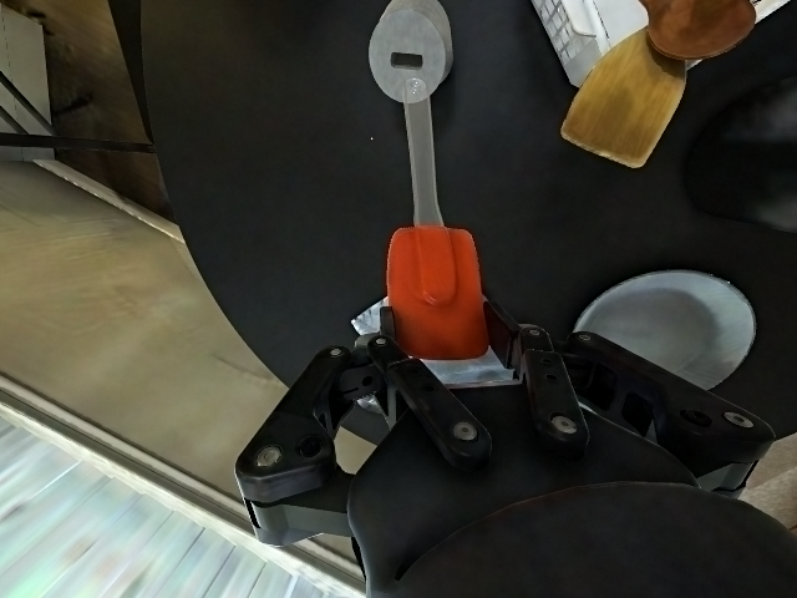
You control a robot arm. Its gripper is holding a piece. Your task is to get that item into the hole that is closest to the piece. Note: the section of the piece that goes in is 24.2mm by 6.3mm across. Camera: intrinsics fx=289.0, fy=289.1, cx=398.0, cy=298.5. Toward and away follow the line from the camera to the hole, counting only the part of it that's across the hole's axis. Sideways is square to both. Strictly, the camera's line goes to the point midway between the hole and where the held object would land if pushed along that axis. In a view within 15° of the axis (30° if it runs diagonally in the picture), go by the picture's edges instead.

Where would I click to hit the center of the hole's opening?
(406, 61)

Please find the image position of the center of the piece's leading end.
(414, 79)

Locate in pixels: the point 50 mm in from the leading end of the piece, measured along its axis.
(418, 115)

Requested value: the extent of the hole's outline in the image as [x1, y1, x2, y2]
[390, 52, 422, 70]

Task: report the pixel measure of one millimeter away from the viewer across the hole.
1.3

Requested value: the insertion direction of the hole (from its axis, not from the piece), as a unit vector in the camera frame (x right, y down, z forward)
[0.19, -0.85, 0.48]

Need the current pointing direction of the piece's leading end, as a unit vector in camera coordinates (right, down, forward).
[-0.05, -0.91, 0.41]

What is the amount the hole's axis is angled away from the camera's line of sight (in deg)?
23.2 degrees

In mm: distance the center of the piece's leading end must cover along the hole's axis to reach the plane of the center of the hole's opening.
13 mm

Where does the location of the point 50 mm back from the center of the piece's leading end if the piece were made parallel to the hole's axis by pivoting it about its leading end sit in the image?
(403, 109)

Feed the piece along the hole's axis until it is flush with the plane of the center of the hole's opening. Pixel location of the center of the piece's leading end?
(416, 72)

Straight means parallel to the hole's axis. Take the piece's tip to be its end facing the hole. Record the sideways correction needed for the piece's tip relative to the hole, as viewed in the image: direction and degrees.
Right, 14.6°

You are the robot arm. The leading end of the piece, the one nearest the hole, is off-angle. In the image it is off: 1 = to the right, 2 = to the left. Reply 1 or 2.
2

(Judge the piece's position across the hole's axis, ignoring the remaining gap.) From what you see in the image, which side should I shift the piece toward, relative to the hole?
The left

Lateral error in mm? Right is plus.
11 mm

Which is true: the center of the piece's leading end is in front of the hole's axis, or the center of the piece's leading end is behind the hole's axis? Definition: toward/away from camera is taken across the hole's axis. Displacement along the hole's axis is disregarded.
behind

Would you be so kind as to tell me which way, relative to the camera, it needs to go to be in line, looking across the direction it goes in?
Toward the camera

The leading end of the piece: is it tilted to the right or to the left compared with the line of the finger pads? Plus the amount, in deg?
right, 1.4 degrees

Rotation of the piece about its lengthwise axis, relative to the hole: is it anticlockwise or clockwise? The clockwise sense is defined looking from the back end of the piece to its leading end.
clockwise

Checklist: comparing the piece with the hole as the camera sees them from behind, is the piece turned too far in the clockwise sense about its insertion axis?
Yes
